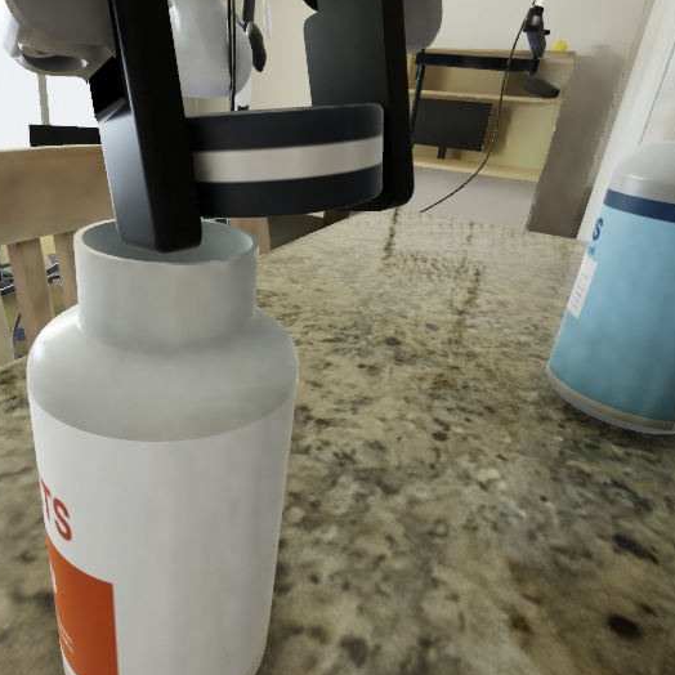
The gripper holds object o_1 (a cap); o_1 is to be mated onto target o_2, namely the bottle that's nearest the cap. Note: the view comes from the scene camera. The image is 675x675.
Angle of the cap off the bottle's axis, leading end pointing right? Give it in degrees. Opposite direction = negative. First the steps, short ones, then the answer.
Leading end at (271, 195)
10 mm back along its center line: (267, 137)
If it were straight, that would be at (275, 137)
The difference has a component of 7.9 px left
At about 5.67 px/mm, that's 7.9 / 5.67 = 1.4 mm
Its top leans asin(1.4 / 10) = 8° that way, so its leading end points right
=> +8
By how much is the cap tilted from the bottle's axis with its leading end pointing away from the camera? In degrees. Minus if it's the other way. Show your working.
If it were straight, the cap would be seen about 80° from end-on
It's seen about 80° from end-on
Its top leans 80 - 80 = 0°
=> 0
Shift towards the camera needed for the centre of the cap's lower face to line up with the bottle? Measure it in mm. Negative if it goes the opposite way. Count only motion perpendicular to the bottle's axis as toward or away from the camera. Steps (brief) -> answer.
Leading end at (271, 195), bottle at (169, 237)
Gap along the axis ≈ 7.5 mm
Pushed straight on, it lands at (267, 235)
Its miss has a component of 7.6 px away from the camera
Scale that way ≈ 1.41 px/mm
Offset = 7.6 / 1.41 = 5.4 mm
=> +5.4
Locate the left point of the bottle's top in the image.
(76, 231)
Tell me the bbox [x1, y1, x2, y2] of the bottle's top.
[73, 216, 258, 264]
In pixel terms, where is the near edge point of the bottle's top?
(158, 264)
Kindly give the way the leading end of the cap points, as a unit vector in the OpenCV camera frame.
[0.06, 0.92, 0.39]
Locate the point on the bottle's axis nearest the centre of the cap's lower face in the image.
(169, 193)
